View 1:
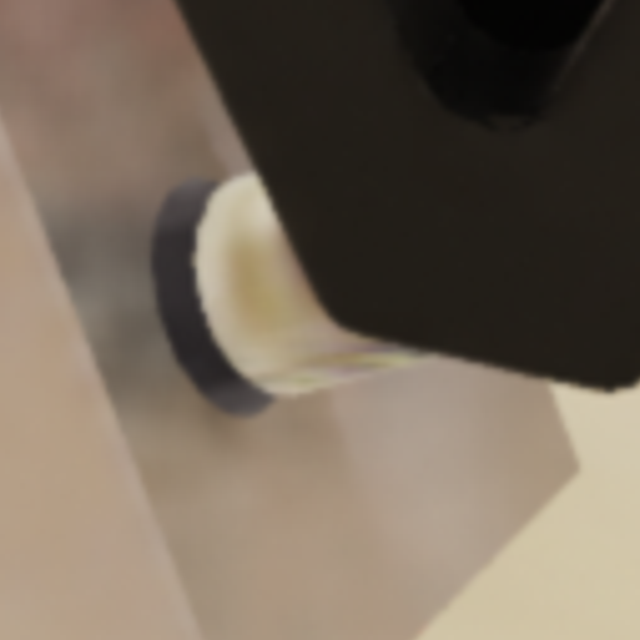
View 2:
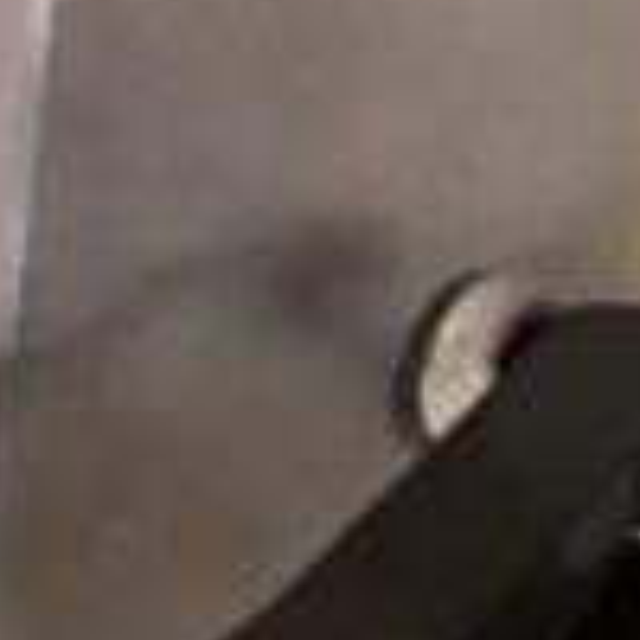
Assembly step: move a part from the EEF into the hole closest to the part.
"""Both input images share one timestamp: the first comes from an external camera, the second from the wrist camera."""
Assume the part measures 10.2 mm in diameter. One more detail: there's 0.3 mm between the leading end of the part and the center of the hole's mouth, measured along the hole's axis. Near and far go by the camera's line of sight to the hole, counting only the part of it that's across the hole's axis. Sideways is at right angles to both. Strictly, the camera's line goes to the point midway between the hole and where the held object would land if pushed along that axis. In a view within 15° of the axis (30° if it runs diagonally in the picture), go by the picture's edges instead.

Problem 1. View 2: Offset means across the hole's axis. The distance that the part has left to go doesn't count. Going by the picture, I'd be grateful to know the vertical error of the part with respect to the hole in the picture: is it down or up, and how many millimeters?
Up, 0.7 mm
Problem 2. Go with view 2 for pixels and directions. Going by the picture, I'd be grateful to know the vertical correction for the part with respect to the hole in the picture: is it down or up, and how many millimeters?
Down, 0.7 mm
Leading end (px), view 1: x=235, y=294
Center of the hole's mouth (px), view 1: x=222, y=296
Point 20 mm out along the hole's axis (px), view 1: x=600, y=192
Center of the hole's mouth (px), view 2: x=449, y=361
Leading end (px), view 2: x=456, y=351
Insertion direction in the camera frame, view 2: [-0.83, -0.26, 0.49]
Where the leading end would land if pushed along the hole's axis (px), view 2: x=453, y=349
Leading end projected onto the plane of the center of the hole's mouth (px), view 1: x=231, y=295
